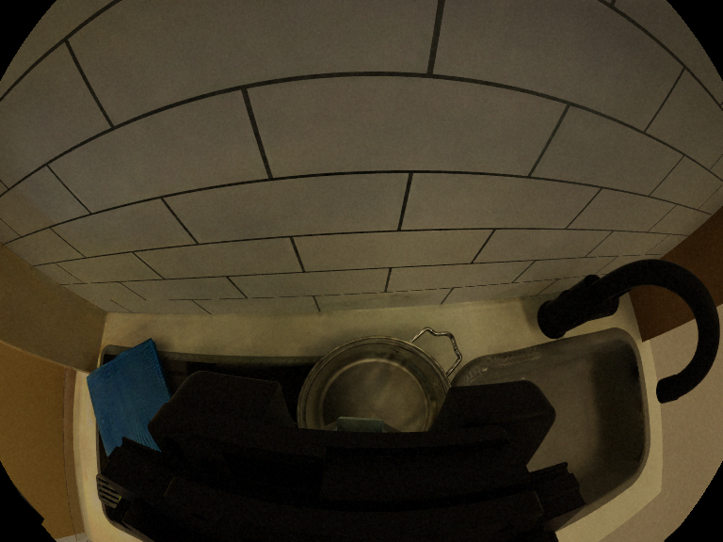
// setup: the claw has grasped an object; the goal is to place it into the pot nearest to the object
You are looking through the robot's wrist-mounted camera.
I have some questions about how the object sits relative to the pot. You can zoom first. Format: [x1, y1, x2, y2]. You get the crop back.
[210, 242, 510, 542]
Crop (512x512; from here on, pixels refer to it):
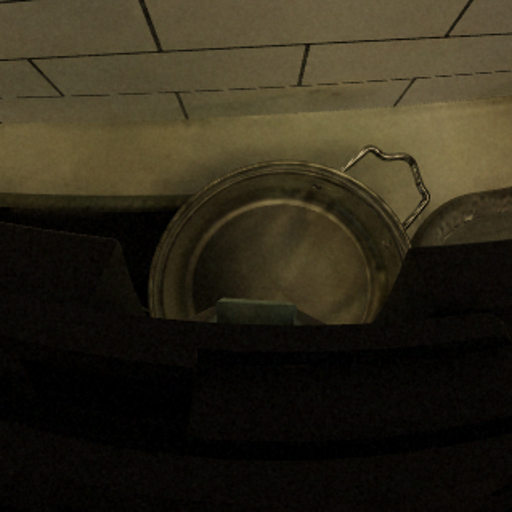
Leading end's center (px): (254, 332)
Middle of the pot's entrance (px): (286, 291)
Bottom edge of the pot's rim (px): (286, 416)
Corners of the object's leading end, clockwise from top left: (221, 297), (291, 300), (288, 365), (217, 362)
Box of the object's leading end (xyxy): [217, 297, 291, 365]
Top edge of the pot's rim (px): (285, 164)
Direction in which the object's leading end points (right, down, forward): [-0.01, 0.45, 0.90]
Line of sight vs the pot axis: 4°
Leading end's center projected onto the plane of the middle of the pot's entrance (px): (254, 329)
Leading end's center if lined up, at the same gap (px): (287, 292)
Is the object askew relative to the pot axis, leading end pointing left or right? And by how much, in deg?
Can't tell exactly from this view: somewhere between 12° left and 63° right. I'd look again from closer, or from another side.
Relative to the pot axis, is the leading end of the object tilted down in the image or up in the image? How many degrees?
Hard to tell from this view: probably between 45° up and 29° down. I'd look again from closer, or from another side.
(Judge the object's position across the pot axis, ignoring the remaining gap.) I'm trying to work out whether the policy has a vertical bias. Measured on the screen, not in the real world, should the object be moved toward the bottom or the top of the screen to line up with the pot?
Top
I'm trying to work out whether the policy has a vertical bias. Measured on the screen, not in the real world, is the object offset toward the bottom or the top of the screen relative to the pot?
Bottom
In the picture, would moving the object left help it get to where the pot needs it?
No
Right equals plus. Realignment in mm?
11 mm
